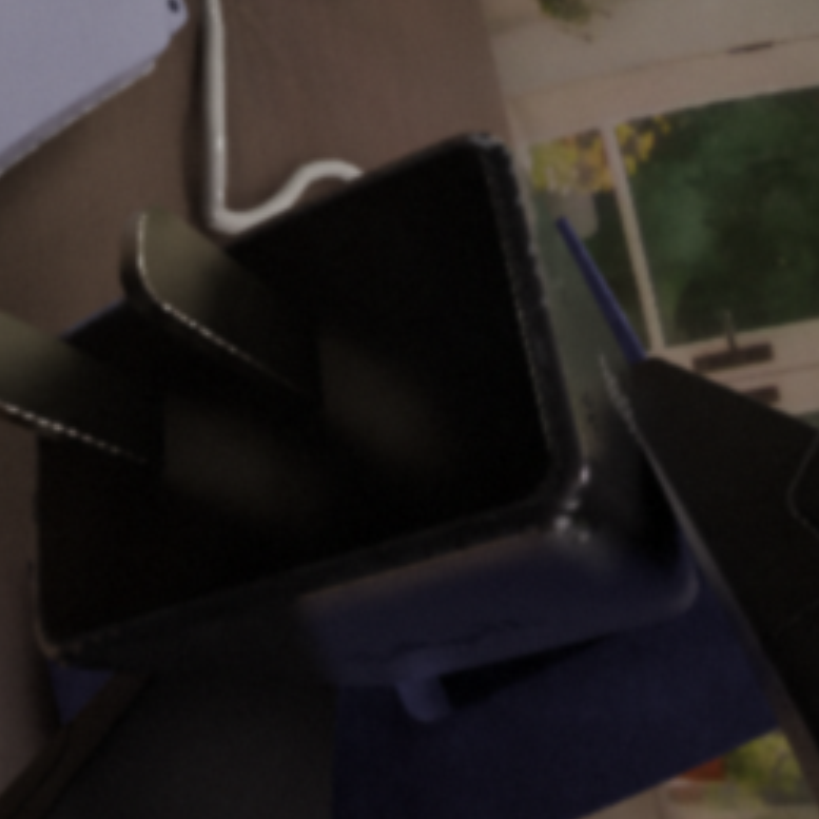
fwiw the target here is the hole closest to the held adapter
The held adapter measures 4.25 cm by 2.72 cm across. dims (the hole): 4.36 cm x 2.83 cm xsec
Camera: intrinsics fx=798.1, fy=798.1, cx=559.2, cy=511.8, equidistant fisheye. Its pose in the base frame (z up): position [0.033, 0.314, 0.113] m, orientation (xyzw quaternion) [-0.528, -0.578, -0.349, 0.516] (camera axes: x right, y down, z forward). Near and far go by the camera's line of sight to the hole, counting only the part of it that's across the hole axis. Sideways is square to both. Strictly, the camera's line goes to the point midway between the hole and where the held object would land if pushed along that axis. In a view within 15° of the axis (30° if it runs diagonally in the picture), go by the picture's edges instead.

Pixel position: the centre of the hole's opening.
(509, 571)
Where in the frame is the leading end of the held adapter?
(505, 544)
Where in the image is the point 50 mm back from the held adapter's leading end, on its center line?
(247, 411)
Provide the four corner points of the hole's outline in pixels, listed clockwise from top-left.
(344, 551), (606, 408), (700, 591), (414, 729)
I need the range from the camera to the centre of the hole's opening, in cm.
10.9 cm
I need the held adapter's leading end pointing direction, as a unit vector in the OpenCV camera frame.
[0.27, 0.21, 0.94]
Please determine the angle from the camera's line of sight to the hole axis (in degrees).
20°
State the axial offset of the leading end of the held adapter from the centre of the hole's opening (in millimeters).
13 mm
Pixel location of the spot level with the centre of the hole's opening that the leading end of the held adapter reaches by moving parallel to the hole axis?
(534, 559)
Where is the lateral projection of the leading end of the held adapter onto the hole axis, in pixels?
(476, 557)
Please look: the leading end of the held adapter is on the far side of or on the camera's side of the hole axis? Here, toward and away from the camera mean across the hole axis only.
Camera's side
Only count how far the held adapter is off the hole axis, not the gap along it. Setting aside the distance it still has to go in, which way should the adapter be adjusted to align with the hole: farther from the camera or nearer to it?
Farther
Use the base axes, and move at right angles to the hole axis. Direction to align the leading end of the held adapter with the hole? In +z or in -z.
-z
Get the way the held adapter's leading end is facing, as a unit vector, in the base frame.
[0.01, 1.00, 0.02]
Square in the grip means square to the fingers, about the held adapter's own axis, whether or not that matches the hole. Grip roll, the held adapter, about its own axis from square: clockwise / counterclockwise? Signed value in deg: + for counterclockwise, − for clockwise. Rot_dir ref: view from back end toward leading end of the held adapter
-5
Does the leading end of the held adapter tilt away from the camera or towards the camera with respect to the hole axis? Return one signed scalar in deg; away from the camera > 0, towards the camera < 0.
-1
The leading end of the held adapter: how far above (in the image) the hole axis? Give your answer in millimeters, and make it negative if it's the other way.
+3
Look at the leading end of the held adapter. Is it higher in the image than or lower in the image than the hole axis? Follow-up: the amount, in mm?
Higher, 3 mm
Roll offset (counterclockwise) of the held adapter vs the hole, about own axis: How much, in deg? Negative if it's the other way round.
-12
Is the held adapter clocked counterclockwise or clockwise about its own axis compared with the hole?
Clockwise
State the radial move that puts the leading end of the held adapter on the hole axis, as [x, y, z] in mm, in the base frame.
[1.1, 0.0, -3.8]
